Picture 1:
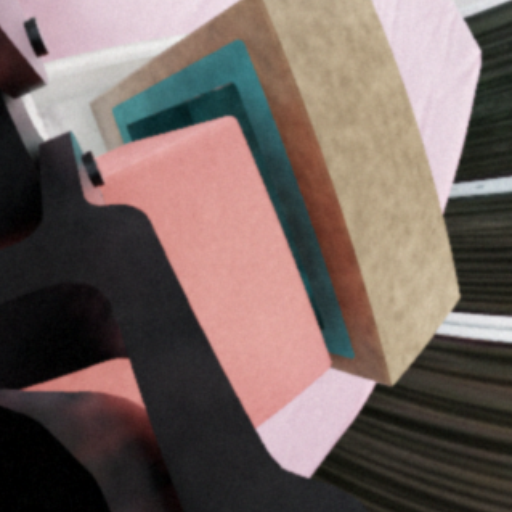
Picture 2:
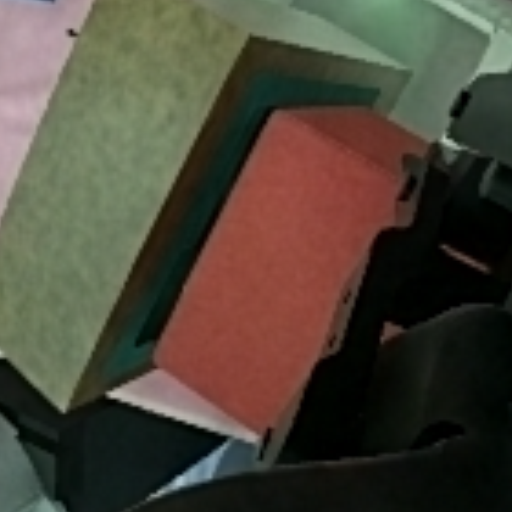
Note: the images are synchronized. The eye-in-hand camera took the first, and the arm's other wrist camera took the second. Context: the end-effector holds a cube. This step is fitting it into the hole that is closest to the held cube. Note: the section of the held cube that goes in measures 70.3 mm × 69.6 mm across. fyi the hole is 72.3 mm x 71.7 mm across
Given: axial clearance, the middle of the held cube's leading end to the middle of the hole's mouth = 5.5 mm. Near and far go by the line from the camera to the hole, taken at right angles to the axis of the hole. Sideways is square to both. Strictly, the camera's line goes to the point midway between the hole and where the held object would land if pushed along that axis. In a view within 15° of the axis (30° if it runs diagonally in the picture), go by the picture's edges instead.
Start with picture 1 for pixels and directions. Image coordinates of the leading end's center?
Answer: [218, 239]
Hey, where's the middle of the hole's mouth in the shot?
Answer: [209, 214]
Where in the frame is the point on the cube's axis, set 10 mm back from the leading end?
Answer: [190, 256]
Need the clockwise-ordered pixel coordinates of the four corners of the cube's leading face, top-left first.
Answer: [132, 141], [238, 111], [336, 364], [206, 306]
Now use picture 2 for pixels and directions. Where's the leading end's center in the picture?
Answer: [264, 219]
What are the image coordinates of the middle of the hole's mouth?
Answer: [256, 219]
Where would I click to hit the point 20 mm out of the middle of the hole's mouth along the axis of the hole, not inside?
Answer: [313, 260]
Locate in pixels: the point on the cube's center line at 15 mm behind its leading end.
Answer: [311, 249]
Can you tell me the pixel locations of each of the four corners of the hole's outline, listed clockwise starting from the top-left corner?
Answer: [256, 106], [361, 111], [257, 295], [131, 350]
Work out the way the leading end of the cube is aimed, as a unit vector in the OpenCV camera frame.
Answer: [-0.83, -0.50, 0.25]
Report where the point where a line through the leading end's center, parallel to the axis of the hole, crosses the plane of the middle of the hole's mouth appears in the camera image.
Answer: [248, 208]
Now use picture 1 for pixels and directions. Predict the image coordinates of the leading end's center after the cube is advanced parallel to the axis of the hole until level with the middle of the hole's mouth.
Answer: [232, 231]
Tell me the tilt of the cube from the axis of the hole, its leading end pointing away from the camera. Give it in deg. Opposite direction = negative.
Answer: -4
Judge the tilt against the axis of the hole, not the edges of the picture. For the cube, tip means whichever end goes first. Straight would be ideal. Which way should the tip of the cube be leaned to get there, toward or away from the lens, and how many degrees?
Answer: Away from the lens, 4°
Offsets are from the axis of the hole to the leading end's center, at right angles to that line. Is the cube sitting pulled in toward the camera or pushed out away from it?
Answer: Pulled in toward the camera, 7.8 mm.
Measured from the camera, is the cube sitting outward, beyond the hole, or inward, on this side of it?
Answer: Inward
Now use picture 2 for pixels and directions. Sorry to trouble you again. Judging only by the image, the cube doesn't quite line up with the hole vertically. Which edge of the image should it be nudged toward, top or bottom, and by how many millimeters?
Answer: Bottom, 1.3 mm
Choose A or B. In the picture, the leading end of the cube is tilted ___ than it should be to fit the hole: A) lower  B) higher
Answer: A
